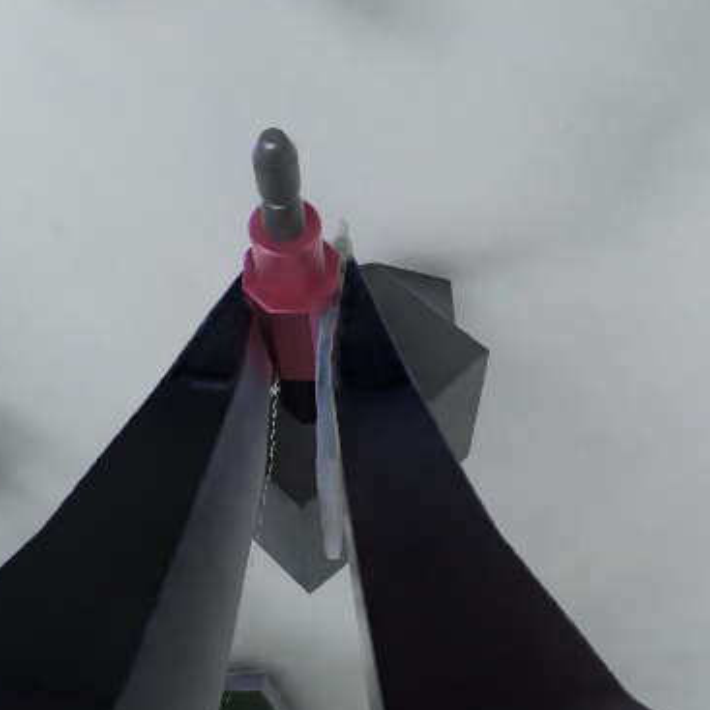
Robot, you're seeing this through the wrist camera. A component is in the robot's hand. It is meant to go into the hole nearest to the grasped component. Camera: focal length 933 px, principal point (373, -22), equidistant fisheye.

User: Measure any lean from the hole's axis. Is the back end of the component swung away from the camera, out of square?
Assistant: No

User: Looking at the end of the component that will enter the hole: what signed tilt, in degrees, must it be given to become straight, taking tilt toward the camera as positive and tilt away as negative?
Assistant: 11.2°

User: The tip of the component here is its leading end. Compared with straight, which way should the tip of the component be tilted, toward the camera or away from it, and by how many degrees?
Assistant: Toward the camera, 11.2°

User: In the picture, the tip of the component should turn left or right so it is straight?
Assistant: left

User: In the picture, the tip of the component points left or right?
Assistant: right

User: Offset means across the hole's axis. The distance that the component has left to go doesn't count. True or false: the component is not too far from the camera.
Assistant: True

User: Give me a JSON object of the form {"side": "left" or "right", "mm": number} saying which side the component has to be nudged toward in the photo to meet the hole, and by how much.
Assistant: {"side": "right", "mm": 2}

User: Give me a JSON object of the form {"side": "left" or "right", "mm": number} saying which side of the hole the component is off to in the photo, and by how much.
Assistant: {"side": "left", "mm": 2}
